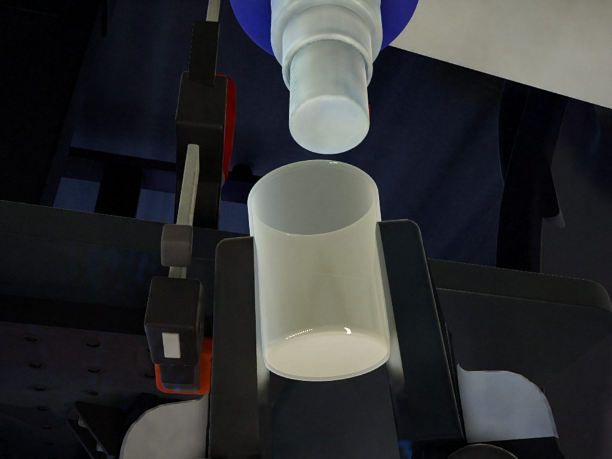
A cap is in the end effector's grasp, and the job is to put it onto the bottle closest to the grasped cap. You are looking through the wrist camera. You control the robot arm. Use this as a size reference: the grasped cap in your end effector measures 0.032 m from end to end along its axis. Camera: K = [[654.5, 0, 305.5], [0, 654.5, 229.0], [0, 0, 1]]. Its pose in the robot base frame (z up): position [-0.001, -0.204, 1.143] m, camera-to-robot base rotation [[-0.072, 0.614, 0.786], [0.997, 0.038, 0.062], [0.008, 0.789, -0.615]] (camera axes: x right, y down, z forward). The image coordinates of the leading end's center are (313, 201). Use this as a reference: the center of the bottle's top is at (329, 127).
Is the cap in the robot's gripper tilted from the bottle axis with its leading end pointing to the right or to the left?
left
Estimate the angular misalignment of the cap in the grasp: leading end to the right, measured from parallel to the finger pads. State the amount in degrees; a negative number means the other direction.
0
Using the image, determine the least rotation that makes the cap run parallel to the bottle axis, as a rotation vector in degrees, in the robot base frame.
[4, -4, 0]
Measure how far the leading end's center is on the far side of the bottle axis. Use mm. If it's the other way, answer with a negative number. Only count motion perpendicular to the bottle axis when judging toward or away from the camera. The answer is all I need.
-3.5
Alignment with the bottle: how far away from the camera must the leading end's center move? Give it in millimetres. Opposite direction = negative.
3.5
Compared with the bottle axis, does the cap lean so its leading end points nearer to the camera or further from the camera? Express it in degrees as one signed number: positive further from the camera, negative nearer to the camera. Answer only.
-5
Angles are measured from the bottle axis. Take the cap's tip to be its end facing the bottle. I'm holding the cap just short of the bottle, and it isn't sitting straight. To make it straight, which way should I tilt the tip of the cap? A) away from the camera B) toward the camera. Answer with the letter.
A
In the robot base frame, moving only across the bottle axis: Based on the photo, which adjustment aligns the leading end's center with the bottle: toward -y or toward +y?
+y
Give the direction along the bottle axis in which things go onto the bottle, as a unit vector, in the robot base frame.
[0.00, 0.00, -1.00]
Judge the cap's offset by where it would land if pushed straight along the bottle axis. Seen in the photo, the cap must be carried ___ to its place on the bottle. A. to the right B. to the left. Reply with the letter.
A
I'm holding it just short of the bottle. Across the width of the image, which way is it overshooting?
To the left.
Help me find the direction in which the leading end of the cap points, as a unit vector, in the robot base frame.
[-0.08, -0.07, -0.99]
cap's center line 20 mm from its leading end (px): (321, 295)
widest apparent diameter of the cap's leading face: 131 px
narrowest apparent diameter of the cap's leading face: 76 px
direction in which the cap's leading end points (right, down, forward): [-0.07, -0.83, 0.55]
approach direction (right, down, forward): [-0.01, -0.79, 0.61]
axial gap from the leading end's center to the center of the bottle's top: 23.4 mm
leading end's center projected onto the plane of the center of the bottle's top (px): (311, 115)
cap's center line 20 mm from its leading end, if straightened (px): (314, 291)
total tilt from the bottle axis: 6°
